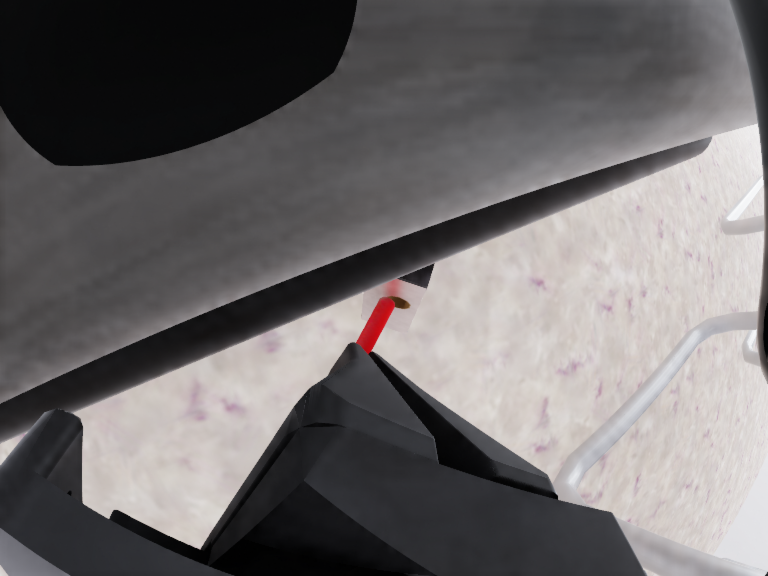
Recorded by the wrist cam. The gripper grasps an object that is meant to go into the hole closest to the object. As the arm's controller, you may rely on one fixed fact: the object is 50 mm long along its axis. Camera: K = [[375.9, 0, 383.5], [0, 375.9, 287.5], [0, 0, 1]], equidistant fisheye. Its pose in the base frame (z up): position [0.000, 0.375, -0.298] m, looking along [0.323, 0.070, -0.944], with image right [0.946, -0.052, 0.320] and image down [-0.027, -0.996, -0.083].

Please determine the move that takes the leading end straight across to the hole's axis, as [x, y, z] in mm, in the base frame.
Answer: [3.5, -2.4, -1.9]
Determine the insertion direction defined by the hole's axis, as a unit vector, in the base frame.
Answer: [0.45, 0.86, -0.24]
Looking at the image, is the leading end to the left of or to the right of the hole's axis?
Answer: Left
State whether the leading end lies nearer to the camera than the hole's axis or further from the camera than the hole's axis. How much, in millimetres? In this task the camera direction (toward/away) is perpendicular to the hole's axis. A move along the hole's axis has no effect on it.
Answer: 3.2 mm nearer
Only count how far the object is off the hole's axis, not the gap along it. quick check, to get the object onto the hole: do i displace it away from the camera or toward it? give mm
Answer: away from the camera, 3.2 mm
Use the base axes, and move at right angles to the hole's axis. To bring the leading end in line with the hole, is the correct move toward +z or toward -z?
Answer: -z
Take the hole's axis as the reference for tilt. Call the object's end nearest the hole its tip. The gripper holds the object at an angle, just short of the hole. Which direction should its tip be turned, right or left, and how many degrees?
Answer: Left, 9 degrees
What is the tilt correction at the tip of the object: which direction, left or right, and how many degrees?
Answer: Left, 9°
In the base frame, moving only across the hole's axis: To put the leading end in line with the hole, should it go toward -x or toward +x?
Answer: +x
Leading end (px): [389, 298]
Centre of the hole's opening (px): [397, 302]
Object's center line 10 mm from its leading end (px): [376, 322]
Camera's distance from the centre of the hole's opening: 13.8 cm
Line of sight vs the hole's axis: 65 degrees
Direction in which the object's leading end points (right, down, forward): [0.46, -0.84, 0.31]
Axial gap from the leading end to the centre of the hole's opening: 1.1 mm
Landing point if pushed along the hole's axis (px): [390, 296]
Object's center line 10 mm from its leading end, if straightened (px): [380, 323]
